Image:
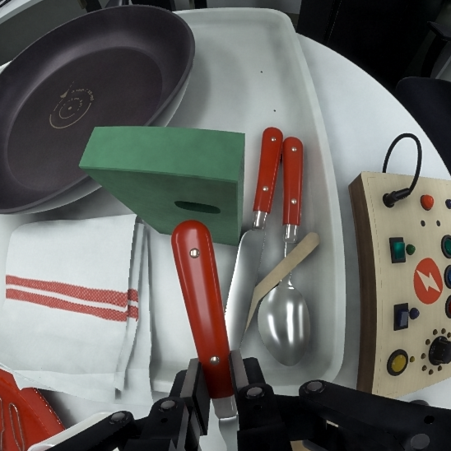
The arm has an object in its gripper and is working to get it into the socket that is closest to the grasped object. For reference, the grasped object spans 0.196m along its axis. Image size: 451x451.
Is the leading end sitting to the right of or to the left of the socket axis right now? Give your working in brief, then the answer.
Leading end at (187, 220), socket at (197, 207)
Gap along the axis ≈ 6.9 mm
Pushed straight in, it lands at (190, 207)
Its miss has a component of 6.7 px to the left
Scale that way ≈ 2.06 px/mm
Offset = 6.7 / 2.06 = 3.3 mm
So: Left
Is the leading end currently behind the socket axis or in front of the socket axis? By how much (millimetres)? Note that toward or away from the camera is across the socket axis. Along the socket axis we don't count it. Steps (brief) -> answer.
Leading end at (187, 220), socket at (197, 207)
Gap along the axis ≈ 6.9 mm
Pushed straight in, it lands at (190, 207)
Its miss has a component of 1.4 px away from the viewer
Scale that way ≈ 0.61 px/mm
Offset = 1.4 / 0.61 = 2.3 mm
So: 2.3 mm behind
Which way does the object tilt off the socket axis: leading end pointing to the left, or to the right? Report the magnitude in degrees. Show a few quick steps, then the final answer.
Leading end at (187, 220)
50 mm back along its center line: (208, 323)
If it were straight, that would be at (165, 323)
The difference has a component of 41.3 px to the right
At about 2.15 px/mm, that's 41.3 / 2.15 = 19.2 mm
Its back end leans asin(19.2 / 50) = 23° that way, so its leading end points to the left
So: 23° left
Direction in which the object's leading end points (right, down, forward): [-0.20, -0.96, 0.19]
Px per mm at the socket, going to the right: 2.1
